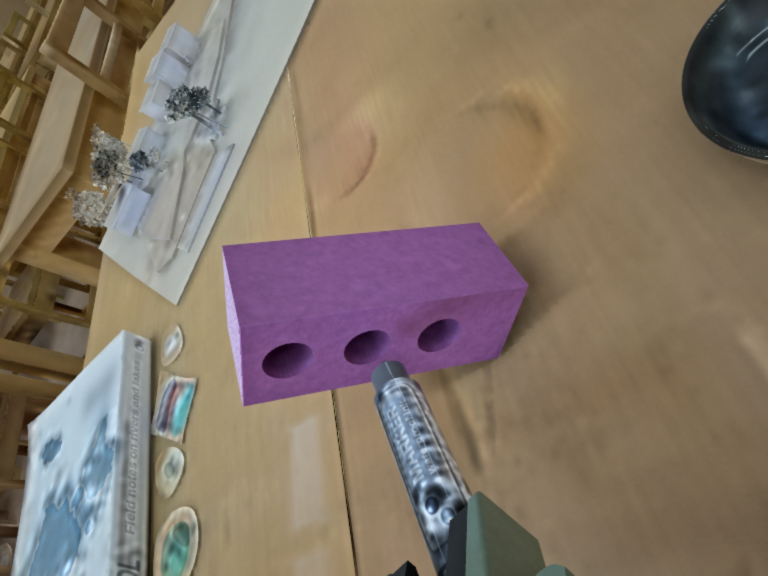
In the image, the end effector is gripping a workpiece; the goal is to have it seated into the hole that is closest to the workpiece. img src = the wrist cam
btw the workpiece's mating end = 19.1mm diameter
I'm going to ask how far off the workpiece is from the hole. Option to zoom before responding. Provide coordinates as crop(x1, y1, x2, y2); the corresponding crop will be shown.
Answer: crop(280, 250, 530, 500)
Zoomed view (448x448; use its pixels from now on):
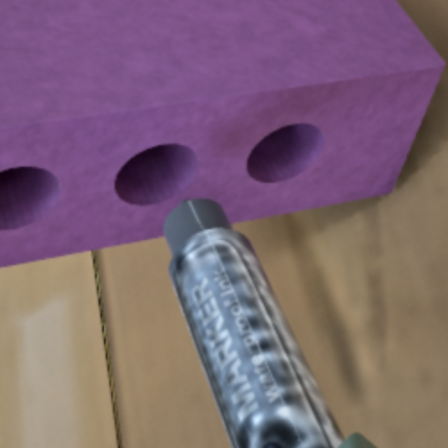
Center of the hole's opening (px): [157, 175]
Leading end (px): [185, 202]
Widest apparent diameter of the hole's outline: 89 px
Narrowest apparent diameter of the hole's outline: 54 px
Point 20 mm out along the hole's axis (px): [185, 240]
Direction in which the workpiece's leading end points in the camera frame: [-0.28, -0.55, 0.79]
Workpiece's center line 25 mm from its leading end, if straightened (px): [223, 289]
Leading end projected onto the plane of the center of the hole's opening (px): [171, 169]

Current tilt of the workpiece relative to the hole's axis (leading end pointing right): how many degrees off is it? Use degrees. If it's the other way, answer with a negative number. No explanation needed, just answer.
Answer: 1

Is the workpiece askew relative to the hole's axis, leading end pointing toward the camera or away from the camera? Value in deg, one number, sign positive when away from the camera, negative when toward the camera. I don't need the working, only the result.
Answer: 9

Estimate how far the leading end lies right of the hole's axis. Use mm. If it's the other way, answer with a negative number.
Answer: 3.5

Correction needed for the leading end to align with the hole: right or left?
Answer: Left
